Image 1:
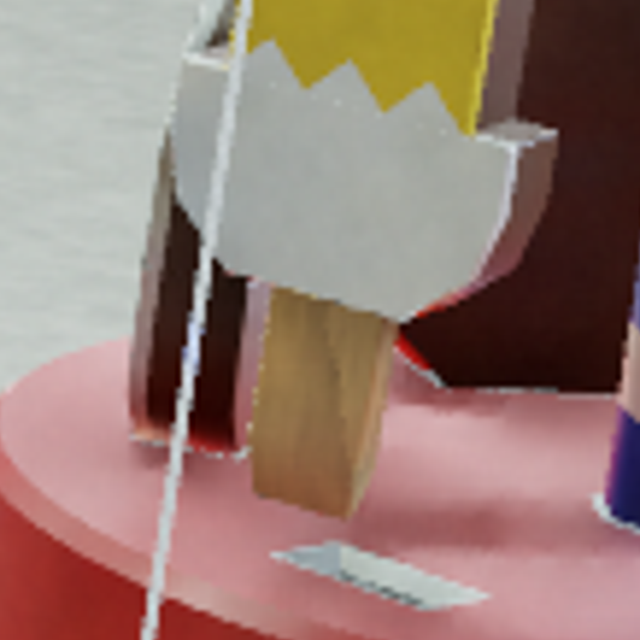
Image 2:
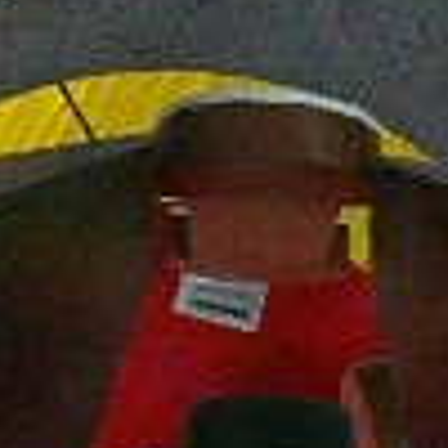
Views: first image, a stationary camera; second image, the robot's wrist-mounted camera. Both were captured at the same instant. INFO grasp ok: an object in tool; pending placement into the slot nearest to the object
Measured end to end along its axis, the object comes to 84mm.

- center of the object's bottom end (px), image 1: (302, 507)
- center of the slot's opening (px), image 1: (380, 576)
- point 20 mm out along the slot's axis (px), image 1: (424, 301)
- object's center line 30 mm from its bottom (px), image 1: (369, 94)
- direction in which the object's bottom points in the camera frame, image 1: [-0.15, 0.96, 0.23]
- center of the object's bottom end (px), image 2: (254, 278)
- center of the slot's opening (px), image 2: (220, 298)
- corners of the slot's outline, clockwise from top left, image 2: (190, 272), (259, 290), (250, 324), (181, 306)
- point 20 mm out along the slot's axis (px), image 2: (221, 274)
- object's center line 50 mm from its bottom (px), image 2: (262, 201)
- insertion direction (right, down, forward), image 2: [-0.04, 0.29, 0.96]
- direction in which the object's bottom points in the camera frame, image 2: [-0.03, 0.29, 0.96]
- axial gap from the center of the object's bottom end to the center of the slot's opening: 4.1 mm
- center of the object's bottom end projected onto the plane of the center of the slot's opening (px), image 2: (254, 283)
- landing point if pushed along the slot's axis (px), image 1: (293, 563)
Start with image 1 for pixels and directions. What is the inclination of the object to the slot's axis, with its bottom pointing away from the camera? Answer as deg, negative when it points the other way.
1
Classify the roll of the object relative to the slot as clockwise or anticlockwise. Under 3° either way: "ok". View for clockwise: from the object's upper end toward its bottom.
anticlockwise
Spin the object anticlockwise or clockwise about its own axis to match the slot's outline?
clockwise
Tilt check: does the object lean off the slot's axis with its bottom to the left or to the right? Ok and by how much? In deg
0°
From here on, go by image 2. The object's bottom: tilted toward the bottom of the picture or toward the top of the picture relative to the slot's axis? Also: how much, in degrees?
0°
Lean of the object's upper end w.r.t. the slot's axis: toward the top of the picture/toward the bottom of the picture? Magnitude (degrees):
0°
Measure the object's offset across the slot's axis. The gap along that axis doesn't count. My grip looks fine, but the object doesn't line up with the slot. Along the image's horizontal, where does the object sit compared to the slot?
To the right of it.
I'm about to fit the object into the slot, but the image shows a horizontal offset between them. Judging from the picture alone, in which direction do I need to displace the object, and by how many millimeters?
Left, 5.6 mm.
